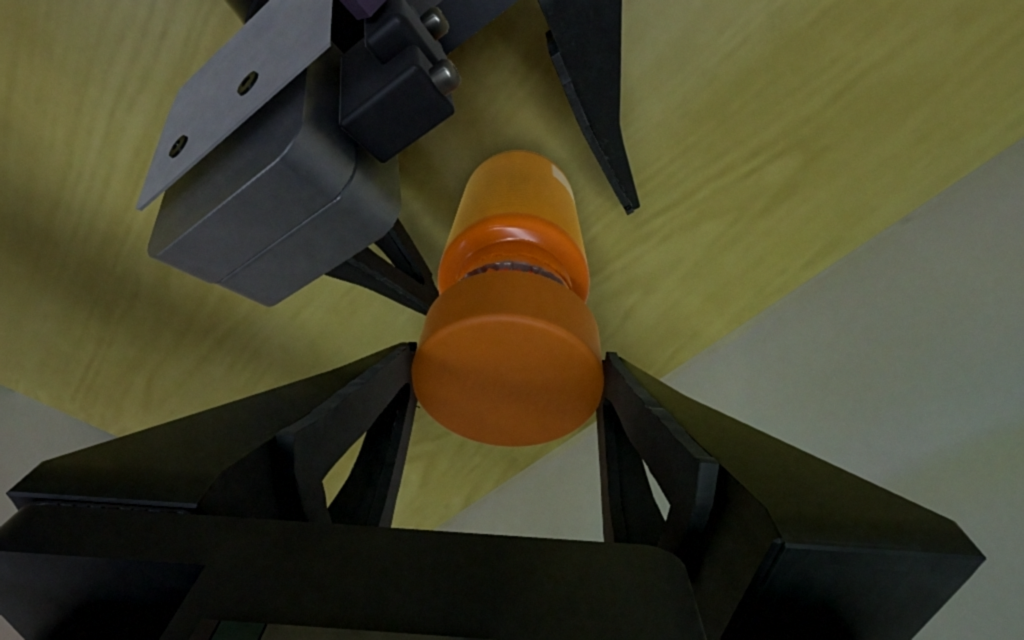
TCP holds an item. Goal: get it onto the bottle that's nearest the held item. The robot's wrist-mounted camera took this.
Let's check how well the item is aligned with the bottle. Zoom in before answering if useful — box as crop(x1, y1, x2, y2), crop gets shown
crop(380, 140, 680, 440)
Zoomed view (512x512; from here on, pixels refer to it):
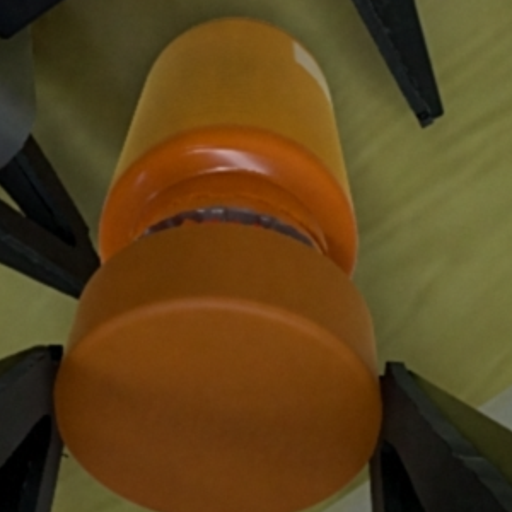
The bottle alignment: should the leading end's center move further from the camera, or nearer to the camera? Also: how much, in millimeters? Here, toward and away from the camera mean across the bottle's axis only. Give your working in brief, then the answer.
Leading end at (223, 346), bottle at (223, 309)
Gap along the axis ≈ 10.5 mm
Pushed straight on, it lands at (225, 310)
Its miss has a component of 0.7 px further from the camera
Scale that way ≈ 4.56 px/mm
Offset = 0.7 / 4.56 = 0.2 mm
Answer: nearer, 0.2 mm
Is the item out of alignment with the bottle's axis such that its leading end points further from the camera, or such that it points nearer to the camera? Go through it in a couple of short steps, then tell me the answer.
Leading end at (223, 346)
10 mm back along its center line: (219, 388)
If it were straight, that would be at (220, 385)
The difference has a component of 3.9 px further from the camera
At about 4.8 px/mm, that's 3.9 / 4.8 = 0.8 mm
Its rear end leans asin(0.8 / 10) = 5° that way, so its leading end points nearer to the camera
Answer: nearer
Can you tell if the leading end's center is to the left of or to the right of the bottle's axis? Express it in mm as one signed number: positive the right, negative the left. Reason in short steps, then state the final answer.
Leading end at (223, 346), bottle at (223, 309)
Gap along the axis ≈ 10.5 mm
Pushed straight on, it lands at (225, 310)
Its miss has a component of 2.3 px to the right
Scale that way ≈ 5.58 px/mm
Offset = 2.3 / 5.58 = 0.4 mm
Answer: 0.4
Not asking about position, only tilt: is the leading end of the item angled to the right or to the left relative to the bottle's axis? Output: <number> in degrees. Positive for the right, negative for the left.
1
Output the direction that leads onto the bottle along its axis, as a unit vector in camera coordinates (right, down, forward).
[0.03, -0.57, 0.82]
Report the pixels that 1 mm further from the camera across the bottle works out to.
4.6
